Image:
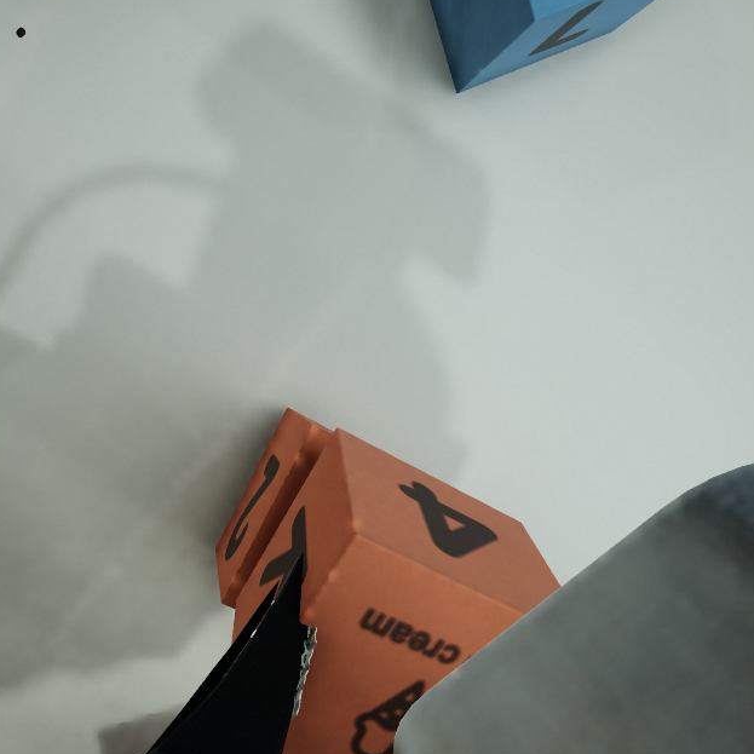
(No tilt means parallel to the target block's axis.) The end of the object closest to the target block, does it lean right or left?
It leans right.
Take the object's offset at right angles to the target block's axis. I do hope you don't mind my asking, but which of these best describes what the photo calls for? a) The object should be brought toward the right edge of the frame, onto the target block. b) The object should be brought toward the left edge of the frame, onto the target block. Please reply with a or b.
b
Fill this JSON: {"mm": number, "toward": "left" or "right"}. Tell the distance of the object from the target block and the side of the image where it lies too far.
{"mm": 3, "toward": "right"}
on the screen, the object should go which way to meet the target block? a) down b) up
a
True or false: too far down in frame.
False
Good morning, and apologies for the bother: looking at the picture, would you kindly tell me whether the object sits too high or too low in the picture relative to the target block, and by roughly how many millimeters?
Too high, by 2 mm
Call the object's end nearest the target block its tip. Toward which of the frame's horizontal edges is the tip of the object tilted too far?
Toward the top edge
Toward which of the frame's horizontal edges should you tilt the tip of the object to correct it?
Toward the bottom edge
